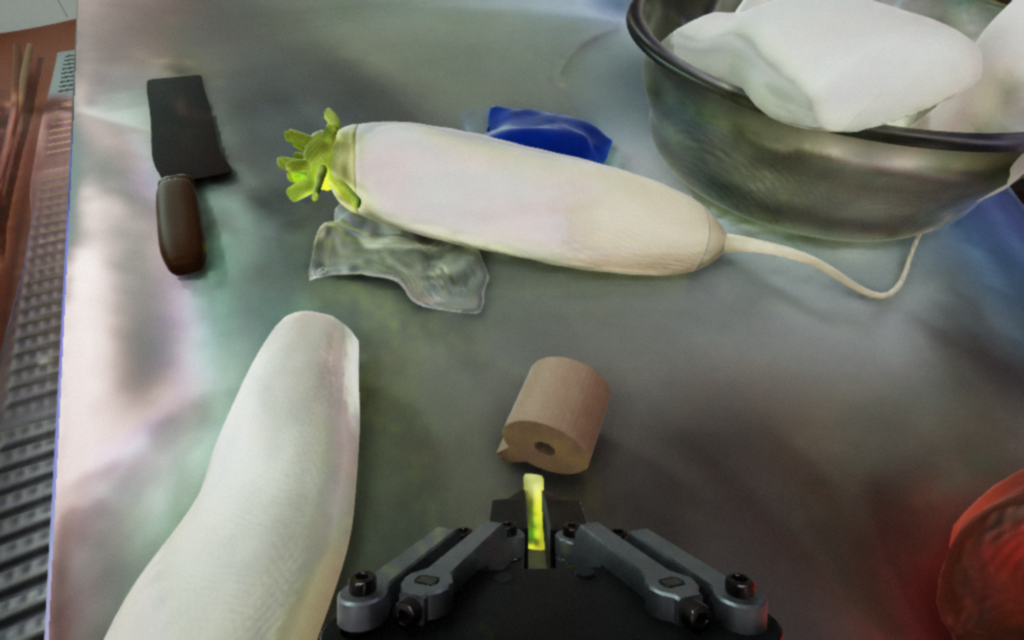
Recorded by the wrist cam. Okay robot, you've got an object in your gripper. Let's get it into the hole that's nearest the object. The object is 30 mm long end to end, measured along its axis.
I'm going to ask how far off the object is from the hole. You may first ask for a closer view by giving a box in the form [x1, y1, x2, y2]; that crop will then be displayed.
[460, 390, 620, 550]
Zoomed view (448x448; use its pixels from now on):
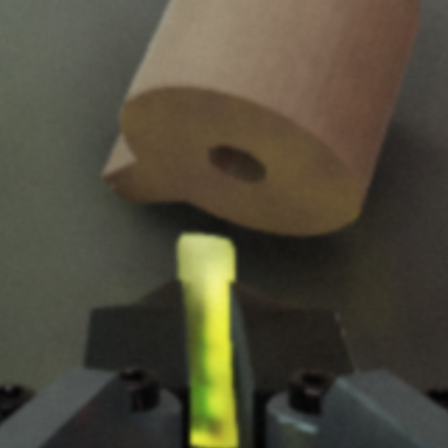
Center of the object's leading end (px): (204, 234)
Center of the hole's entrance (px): (237, 164)
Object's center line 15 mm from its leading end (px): (206, 338)
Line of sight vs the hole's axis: 62 degrees
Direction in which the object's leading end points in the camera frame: [0.00, -0.87, 0.49]
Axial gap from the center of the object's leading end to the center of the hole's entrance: 16.2 mm
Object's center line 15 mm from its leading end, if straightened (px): (169, 324)
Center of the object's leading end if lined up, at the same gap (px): (203, 252)
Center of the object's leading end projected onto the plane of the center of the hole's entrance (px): (239, 144)

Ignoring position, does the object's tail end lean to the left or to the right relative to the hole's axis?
Right

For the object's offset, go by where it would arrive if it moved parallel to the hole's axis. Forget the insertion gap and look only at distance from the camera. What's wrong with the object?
Too close to the camera.

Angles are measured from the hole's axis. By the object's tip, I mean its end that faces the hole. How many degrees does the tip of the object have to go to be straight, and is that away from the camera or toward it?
11°, away from the camera

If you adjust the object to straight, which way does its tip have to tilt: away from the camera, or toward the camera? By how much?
Away from the camera, 11 degrees
